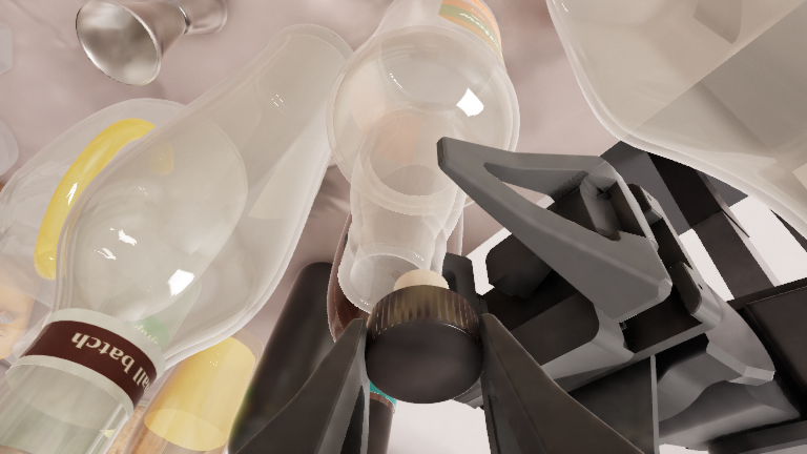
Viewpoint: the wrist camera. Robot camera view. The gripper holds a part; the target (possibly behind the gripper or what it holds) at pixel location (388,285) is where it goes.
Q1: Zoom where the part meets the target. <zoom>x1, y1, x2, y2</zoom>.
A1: <zoom>310, 160, 580, 430</zoom>
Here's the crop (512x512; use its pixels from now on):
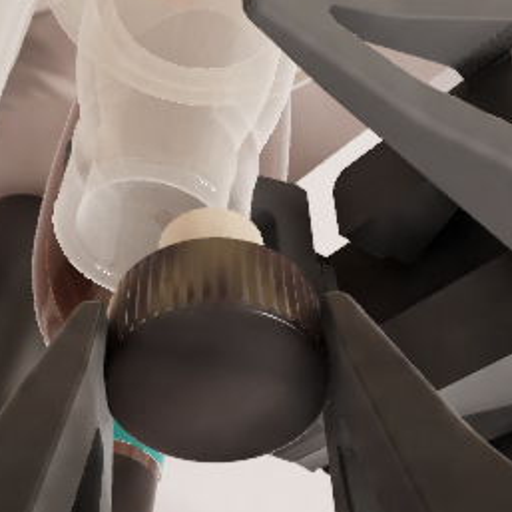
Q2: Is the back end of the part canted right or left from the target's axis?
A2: Right
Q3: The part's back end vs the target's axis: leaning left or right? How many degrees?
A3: Right, 5.8 degrees
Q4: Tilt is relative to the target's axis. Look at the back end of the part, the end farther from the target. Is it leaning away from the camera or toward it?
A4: Toward it
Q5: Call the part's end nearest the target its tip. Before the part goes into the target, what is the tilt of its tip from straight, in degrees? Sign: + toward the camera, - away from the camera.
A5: -8.1°
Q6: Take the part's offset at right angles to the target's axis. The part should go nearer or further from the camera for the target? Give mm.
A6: Further, 3 mm.
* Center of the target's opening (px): x=148, y=237
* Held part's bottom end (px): x=210, y=245
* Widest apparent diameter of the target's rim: 151 px
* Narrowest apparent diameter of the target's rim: 103 px
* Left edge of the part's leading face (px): x=158, y=240
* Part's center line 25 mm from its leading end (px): x=216, y=376
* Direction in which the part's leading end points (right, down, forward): [0.01, -0.52, 0.85]
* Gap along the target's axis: 3 mm
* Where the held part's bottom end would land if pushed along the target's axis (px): x=212, y=232
